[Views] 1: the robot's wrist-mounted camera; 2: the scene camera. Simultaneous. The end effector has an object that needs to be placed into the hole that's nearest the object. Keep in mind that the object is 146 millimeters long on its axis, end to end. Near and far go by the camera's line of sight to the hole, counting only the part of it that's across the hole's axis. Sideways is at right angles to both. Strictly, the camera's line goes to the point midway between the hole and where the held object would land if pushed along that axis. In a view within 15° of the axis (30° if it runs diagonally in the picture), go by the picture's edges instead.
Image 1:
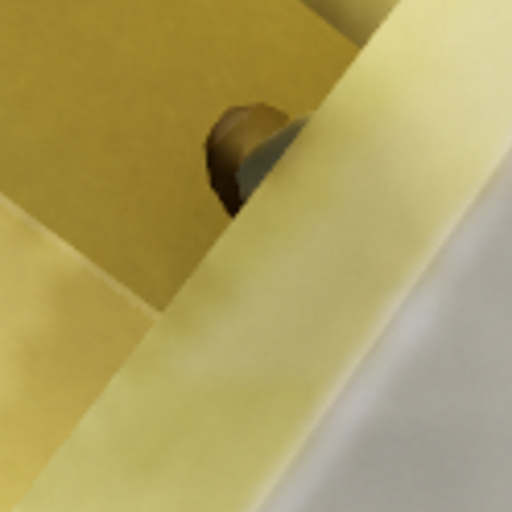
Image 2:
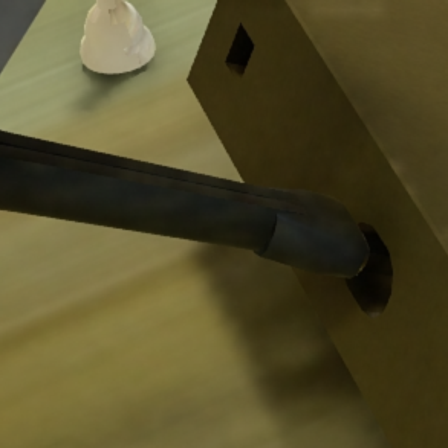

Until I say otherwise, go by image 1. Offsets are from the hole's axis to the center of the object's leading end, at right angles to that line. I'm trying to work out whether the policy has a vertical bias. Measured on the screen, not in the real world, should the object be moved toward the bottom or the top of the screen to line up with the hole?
Top
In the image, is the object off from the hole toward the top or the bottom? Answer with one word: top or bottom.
bottom
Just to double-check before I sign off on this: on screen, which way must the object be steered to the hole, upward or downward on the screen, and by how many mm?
Upward, 2.0 mm
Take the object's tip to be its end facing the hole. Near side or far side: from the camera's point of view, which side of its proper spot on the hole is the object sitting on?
Near side
